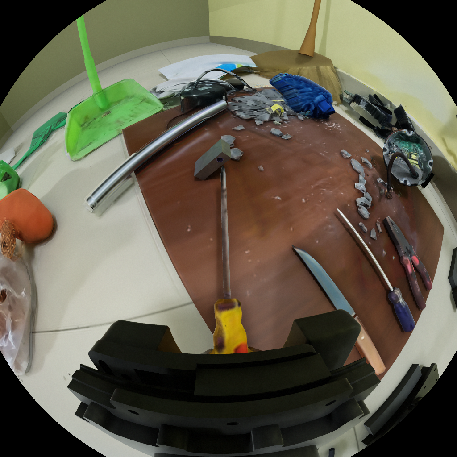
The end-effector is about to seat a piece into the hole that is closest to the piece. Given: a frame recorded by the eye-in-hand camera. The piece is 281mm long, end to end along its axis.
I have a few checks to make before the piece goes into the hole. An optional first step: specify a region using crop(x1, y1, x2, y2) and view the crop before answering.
crop(180, 130, 280, 230)
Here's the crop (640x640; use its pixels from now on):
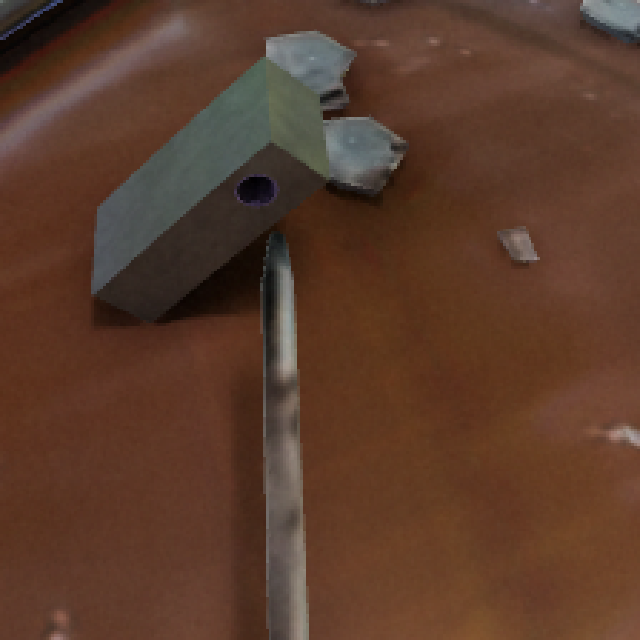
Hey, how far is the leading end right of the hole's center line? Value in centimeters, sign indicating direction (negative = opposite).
0.3
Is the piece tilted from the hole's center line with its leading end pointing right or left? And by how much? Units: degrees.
1 degree right
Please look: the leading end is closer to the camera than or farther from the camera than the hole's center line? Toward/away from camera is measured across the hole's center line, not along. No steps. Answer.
Closer
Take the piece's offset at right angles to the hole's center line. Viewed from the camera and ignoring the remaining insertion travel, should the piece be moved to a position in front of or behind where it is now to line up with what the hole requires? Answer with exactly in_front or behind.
behind
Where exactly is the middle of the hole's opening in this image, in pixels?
[256, 190]
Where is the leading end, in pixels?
[276, 237]
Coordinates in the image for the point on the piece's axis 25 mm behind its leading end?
[282, 337]
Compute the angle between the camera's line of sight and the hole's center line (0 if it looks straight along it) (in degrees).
42
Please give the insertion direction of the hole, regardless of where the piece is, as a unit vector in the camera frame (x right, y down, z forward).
[-0.07, -0.90, 0.44]
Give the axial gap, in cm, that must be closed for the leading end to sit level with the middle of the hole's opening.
1.7 cm
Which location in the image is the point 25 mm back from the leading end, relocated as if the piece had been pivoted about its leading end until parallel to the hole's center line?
[284, 334]
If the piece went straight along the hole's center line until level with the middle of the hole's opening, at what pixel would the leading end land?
[271, 178]
